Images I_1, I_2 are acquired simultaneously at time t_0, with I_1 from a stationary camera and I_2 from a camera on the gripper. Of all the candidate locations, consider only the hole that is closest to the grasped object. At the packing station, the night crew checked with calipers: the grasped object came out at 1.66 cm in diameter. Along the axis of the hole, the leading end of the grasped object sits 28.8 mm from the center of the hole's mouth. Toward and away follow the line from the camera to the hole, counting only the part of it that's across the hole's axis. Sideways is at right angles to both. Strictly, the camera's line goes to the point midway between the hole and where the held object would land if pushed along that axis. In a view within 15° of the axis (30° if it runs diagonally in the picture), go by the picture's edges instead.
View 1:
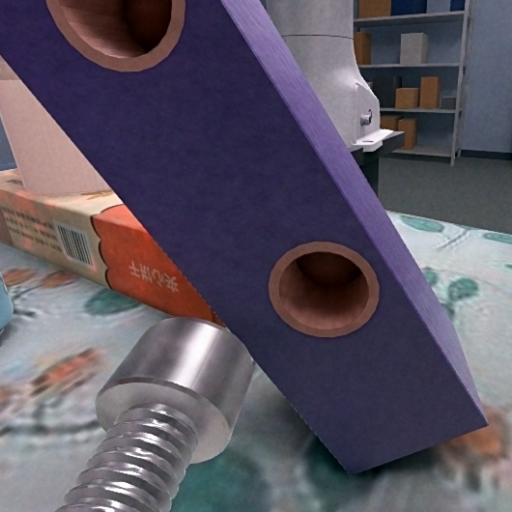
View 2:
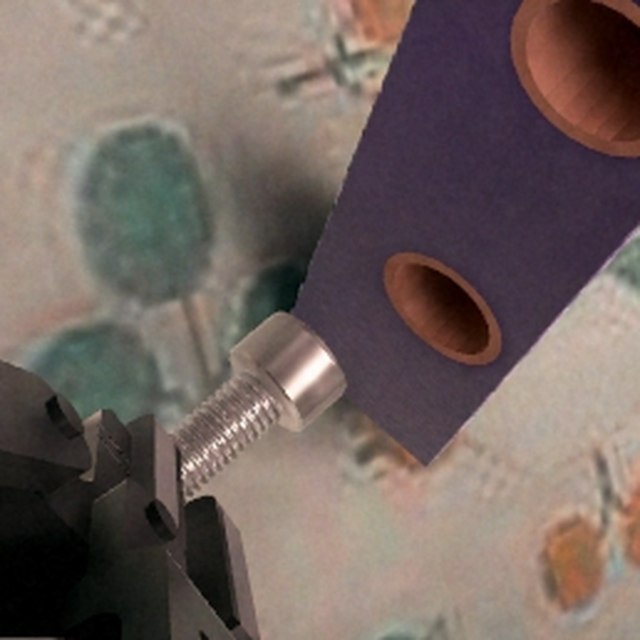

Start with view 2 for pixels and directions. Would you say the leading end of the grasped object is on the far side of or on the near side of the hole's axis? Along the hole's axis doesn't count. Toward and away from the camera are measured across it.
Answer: Near side
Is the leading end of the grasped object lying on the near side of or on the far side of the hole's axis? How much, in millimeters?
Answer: Near side, 13.0 mm
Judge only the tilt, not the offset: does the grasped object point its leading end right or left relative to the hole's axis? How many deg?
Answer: Right, 4°
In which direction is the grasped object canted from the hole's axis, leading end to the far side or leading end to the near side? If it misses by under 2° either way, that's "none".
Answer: Near side
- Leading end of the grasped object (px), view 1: (199, 356)
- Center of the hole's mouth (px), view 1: (323, 292)
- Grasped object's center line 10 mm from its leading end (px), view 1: (162, 424)
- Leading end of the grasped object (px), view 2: (311, 351)
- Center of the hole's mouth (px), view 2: (440, 309)
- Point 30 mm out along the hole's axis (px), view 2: (331, 424)
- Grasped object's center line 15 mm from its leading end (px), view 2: (241, 411)
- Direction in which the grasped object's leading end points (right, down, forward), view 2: [0.74, -0.62, 0.27]
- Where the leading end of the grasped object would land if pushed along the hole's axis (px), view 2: (423, 238)
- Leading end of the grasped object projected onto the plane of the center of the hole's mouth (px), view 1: (256, 261)
